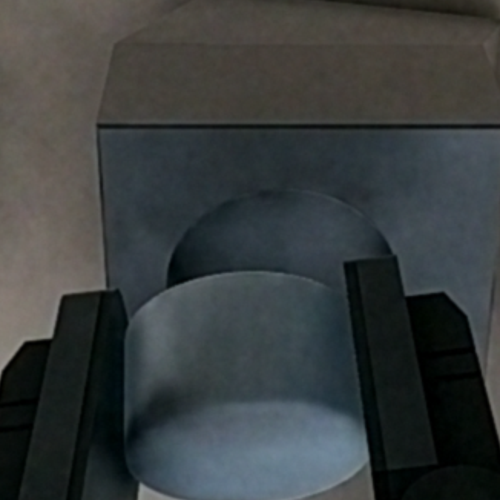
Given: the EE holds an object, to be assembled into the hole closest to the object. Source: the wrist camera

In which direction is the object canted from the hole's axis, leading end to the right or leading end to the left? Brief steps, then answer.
Leading end at x=242, y=329
10 mm back along its center line: x=247, y=403
If it were straight, that would be at x=241, y=382
The difference has a component of 5.2 px to the right
At about 8.34 px/mm, that's 5.2 / 8.34 = 0.6 mm
Its tail end leans asin(0.6 / 10) = 3° that way, so its leading end points to the left
=> left

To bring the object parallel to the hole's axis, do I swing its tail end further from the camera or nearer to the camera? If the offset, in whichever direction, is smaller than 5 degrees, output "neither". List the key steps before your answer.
Leading end at x=242, y=329
10 mm back along its center line: x=247, y=403
If it were straight, that would be at x=241, y=382
The difference has a component of 25.6 px further from the camera
At about 6.5 px/mm, that's 25.6 / 6.5 = 3.9 mm
Its tail end leans asin(3.9 / 10) = 23° that way, so its leading end points nearer to the camera
=> nearer

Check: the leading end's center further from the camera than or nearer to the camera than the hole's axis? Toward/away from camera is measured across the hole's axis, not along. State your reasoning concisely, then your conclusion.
Leading end at x=242, y=329, hole at x=282, y=287
Gap along the axis ≈ 21.8 mm
Pushed straight in, it lands at x=244, y=231
Its miss has a component of 55.3 px nearer to the camera
Scale that way ≈ 5.8 px/mm
Offset = 55.3 / 5.8 = 9.5 mm
=> nearer

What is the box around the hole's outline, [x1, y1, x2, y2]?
[166, 188, 397, 378]

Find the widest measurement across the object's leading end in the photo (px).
235 px

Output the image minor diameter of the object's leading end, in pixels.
115 px

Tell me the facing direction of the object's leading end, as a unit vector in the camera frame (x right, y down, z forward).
[-0.07, -0.76, 0.64]
